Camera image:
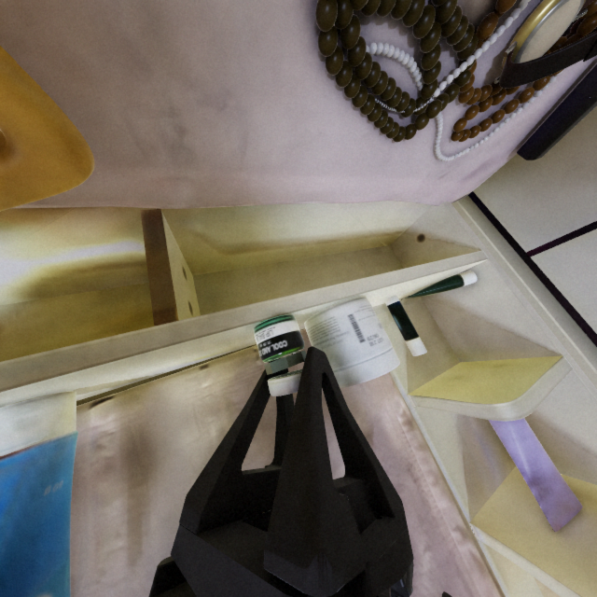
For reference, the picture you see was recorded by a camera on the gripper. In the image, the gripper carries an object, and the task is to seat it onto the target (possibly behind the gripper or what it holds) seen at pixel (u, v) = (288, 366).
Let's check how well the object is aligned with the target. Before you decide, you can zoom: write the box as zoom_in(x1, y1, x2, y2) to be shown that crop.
zoom_in(240, 320, 340, 420)
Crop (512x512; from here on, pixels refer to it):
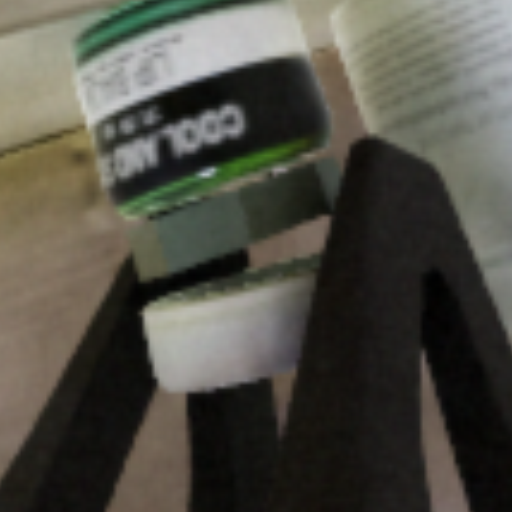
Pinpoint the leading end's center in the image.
(273, 270)
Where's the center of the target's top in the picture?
(248, 241)
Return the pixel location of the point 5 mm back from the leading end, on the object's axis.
(283, 313)
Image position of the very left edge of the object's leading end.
(141, 306)
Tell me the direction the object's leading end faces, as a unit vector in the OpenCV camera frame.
[-0.25, -0.92, 0.31]
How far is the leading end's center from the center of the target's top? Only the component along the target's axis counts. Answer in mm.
4.3 mm
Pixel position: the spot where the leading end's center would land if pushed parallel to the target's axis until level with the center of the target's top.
(262, 235)
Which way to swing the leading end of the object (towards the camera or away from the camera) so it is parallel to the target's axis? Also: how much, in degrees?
1° towards
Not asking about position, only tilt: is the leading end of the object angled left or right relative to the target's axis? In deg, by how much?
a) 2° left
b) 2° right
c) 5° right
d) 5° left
c
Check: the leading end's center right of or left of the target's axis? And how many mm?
1.8 mm right
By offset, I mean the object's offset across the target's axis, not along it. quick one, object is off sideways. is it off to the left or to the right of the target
to the right
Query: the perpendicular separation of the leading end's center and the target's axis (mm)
1.8
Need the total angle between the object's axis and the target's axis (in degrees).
5
